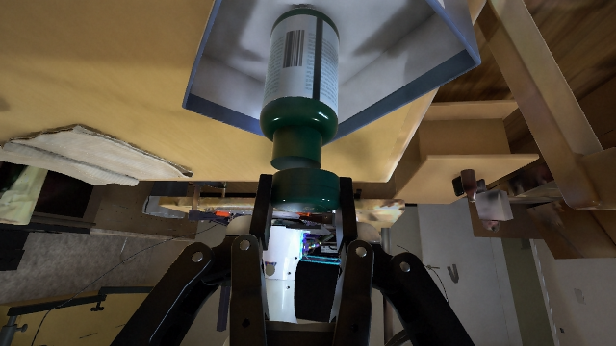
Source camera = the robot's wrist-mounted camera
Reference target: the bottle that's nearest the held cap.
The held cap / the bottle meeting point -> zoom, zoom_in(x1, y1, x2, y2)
zoom_in(240, 110, 370, 240)
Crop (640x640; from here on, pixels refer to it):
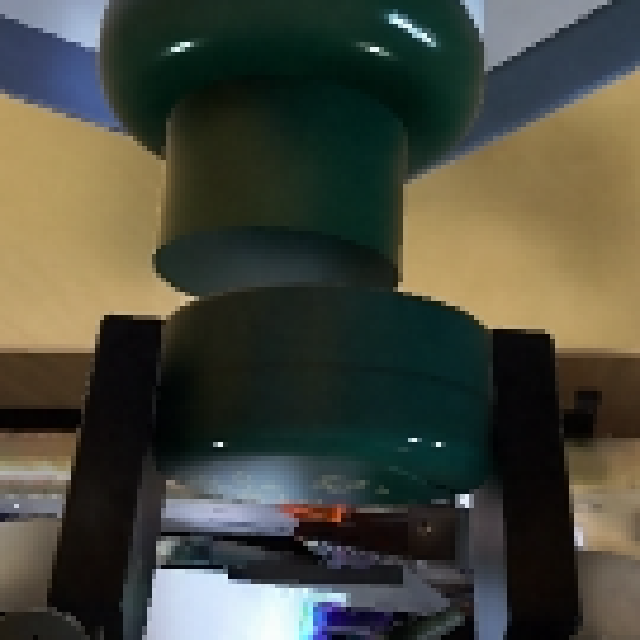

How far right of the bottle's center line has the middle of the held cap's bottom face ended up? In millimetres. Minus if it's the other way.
6.7

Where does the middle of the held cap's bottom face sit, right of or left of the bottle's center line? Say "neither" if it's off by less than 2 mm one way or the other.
Right

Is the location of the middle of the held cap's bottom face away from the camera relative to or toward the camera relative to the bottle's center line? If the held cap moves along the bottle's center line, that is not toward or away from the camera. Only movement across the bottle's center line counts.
Toward

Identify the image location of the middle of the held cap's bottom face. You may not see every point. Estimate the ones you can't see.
[327, 335]

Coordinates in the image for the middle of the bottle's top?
[277, 274]

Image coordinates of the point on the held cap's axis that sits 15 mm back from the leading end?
[322, 458]

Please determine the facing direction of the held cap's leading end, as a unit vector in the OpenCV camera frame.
[0.03, -0.95, 0.31]

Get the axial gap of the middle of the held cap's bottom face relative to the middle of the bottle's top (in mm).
8.6 mm

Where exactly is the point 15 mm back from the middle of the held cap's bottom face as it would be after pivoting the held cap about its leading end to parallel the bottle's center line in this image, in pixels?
[320, 457]

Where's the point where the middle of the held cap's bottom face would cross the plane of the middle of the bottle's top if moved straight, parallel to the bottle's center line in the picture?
[331, 269]
